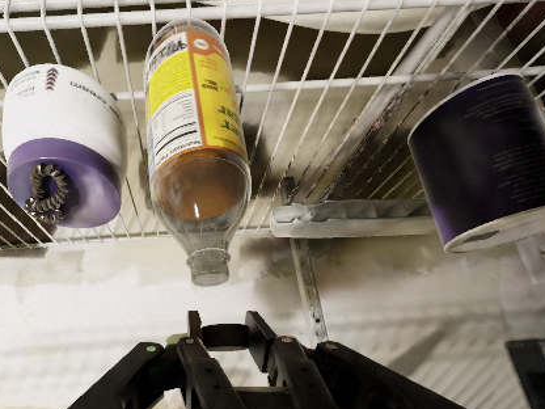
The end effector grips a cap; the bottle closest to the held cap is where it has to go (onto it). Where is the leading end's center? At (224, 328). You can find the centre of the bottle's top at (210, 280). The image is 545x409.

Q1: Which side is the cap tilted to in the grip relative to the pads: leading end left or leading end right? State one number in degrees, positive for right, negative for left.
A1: 0
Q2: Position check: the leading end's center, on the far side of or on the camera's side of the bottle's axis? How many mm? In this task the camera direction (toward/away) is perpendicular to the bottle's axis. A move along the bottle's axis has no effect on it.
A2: Can't tell exactly from this view: probably between 2 mm to the camera's side and 8 mm to the far side. A closer look or another angle would help.
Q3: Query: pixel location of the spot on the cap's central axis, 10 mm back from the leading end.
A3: (225, 344)
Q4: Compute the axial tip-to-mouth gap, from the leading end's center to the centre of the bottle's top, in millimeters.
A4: 31
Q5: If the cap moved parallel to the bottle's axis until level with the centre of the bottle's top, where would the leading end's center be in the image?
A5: (219, 280)
